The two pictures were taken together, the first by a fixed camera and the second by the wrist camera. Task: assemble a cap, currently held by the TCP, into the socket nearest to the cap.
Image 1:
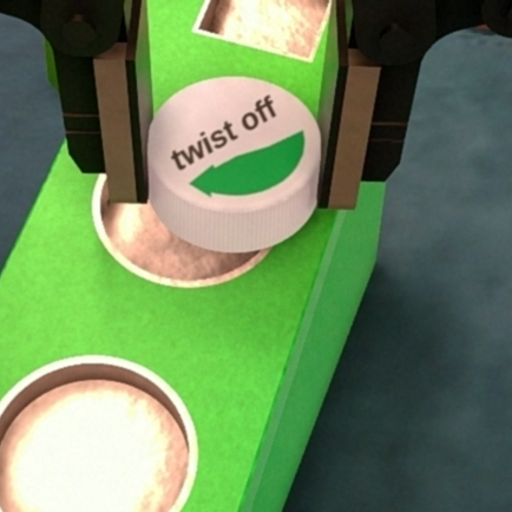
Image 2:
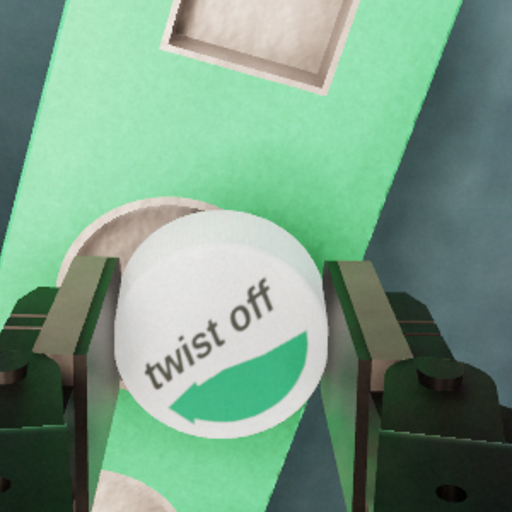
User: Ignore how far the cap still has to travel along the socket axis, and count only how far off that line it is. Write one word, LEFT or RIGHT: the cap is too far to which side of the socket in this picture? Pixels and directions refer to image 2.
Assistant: RIGHT
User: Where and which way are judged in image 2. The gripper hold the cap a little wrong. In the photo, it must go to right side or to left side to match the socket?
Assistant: Left side
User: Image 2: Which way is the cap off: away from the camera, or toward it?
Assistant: toward
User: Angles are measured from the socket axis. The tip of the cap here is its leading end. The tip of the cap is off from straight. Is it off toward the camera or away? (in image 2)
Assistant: away
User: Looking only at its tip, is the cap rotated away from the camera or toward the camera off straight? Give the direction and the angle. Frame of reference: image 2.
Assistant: Away from the camera, 4°
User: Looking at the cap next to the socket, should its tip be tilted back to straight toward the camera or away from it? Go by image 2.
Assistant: Its tip should be tilted back toward the camera.
